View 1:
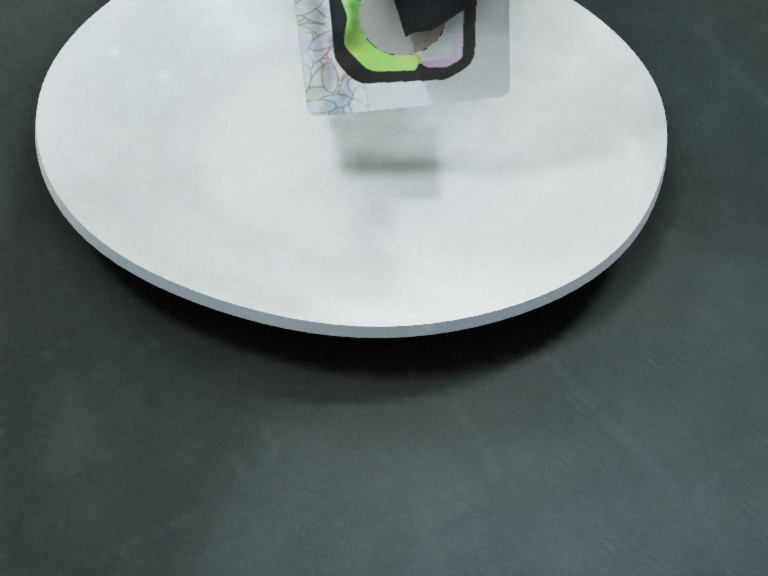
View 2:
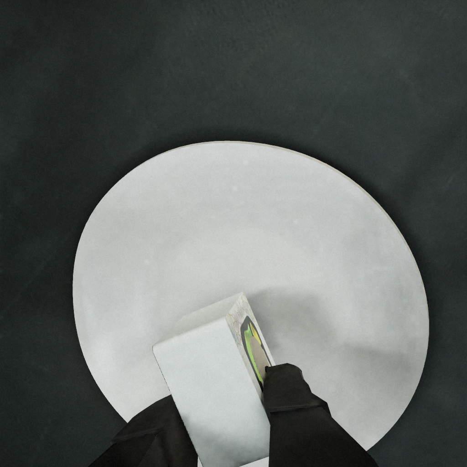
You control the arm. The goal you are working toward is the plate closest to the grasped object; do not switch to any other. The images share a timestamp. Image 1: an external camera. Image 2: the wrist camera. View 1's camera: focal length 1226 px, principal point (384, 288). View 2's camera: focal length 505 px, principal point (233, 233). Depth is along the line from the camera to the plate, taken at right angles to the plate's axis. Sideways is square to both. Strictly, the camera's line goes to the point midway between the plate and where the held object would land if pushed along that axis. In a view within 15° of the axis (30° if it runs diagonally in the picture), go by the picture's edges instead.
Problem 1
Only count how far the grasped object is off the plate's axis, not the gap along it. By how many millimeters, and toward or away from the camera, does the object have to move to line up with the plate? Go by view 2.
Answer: 6 mm toward the camera.
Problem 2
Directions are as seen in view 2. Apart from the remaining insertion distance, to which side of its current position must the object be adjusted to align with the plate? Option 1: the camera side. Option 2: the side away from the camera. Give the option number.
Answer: 1
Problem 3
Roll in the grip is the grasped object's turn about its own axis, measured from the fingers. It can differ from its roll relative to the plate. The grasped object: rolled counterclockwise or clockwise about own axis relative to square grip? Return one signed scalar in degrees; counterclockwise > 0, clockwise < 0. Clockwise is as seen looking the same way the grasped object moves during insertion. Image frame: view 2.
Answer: 8.9
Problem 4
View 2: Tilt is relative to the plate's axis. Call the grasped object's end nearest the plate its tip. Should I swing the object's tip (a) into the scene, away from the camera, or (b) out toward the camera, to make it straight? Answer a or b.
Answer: b
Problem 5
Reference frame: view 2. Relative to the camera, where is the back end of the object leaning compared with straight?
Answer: Toward the camera
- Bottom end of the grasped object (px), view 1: (403, 80)
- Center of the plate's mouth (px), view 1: (357, 98)
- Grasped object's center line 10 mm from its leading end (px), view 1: (400, 32)
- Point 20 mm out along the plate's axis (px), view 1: (362, 10)
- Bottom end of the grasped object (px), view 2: (236, 355)
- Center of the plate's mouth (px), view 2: (233, 324)
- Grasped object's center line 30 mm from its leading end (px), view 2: (221, 389)
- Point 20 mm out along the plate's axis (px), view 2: (217, 351)
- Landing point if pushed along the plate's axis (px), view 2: (240, 348)
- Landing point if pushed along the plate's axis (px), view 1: (401, 103)
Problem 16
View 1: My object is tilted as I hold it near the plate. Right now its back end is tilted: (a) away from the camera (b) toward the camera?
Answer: a
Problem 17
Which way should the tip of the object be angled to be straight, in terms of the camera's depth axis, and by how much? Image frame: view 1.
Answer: Away from the camera, 8.4°
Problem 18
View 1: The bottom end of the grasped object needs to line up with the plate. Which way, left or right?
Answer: Left
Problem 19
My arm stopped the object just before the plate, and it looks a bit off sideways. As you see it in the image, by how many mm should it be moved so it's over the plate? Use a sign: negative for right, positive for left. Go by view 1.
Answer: +9 mm
